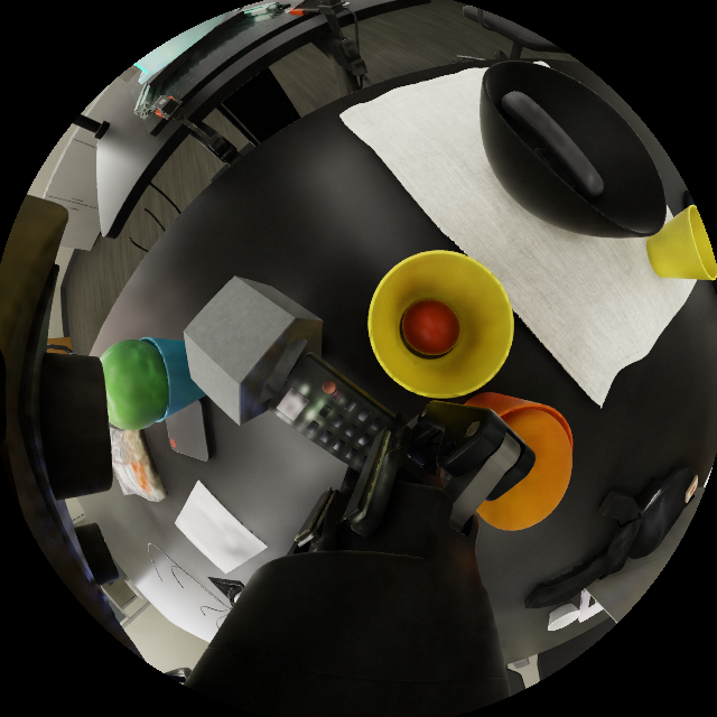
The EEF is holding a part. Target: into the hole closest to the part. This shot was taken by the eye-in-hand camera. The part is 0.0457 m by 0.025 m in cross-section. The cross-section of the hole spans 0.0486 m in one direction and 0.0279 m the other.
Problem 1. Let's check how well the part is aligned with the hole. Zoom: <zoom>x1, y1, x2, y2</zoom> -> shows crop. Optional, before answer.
<zoom>230, 280, 430, 480</zoom>
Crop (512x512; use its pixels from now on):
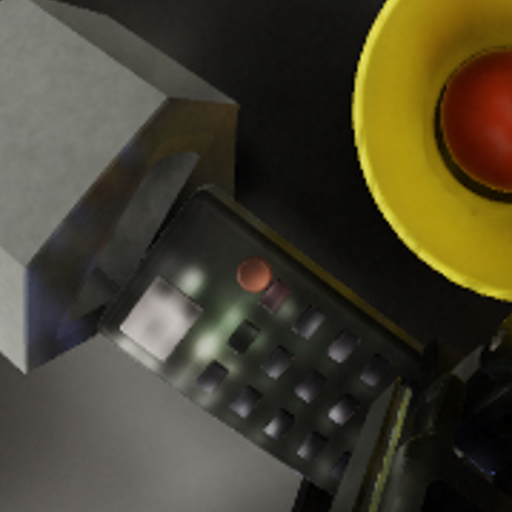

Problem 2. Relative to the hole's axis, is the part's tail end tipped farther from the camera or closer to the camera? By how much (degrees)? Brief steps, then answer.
If it were straight, the part would be seen about 74° from end-on
It's seen about 87° from end-on
Its tail end leans 87 - 74 = 13° farther from the camera, so its leading end points closer to the camera
Answer: Farther, 13°

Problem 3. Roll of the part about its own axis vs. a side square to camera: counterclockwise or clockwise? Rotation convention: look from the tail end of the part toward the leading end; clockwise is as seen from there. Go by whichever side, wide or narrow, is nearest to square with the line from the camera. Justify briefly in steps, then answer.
Across its leading end, its midline runs from [102, 316] to [202, 182]
Square to the camera, that would run from [99, 319] to [203, 183]
So it's rolled about 12° counterclockwise
Answer: Counterclockwise

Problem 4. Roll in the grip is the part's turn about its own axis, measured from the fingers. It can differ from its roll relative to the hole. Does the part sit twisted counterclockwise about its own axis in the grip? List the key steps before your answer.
Across its leading end, its midline runs from [102, 316] to [202, 182]
Square in the fingers, that would run from [107, 311] to [200, 184]
So it's rolled about 12° clockwise
Answer: No

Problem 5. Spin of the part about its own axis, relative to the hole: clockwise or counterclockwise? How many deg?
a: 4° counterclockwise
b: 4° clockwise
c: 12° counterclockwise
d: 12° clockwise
d

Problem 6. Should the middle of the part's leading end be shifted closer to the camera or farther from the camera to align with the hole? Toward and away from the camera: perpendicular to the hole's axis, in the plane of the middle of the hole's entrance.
Closer

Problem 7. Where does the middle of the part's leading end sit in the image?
[150, 251]

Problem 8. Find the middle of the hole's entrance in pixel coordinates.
[134, 235]

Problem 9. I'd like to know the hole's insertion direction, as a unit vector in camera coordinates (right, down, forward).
[-0.82, -0.57, 0.11]

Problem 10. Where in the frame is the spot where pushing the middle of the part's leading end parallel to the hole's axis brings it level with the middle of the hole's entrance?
[139, 242]
